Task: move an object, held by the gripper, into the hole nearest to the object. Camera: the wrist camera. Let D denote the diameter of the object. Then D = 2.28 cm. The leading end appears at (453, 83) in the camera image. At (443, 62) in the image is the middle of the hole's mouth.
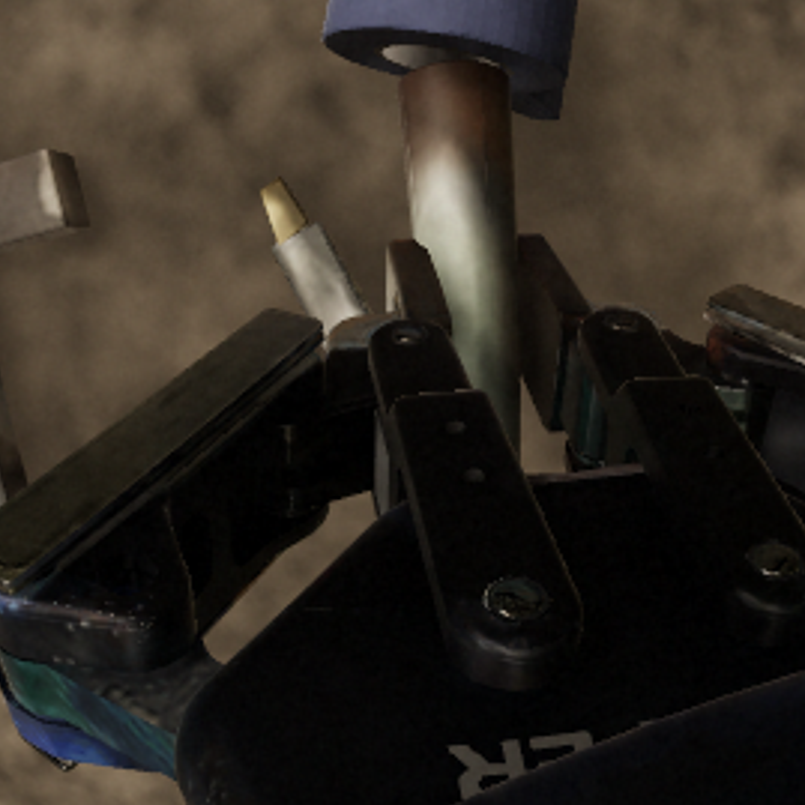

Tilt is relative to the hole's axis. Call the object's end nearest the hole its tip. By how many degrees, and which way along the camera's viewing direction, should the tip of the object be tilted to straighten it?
14° toward the camera

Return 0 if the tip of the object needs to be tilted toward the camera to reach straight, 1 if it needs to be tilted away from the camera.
0
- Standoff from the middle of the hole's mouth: 4.5 mm
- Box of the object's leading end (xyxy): [396, 58, 510, 106]
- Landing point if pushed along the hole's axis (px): (456, 61)

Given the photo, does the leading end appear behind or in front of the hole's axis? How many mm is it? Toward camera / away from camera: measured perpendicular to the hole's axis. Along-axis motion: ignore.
Unclear from this view: probably between 5.0 mm in front and 8.0 mm behind. I'd look again from closer, or from another side.
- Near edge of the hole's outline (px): (445, 48)
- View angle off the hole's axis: 78 deg
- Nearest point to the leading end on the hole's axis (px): (440, 84)
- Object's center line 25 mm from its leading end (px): (462, 204)
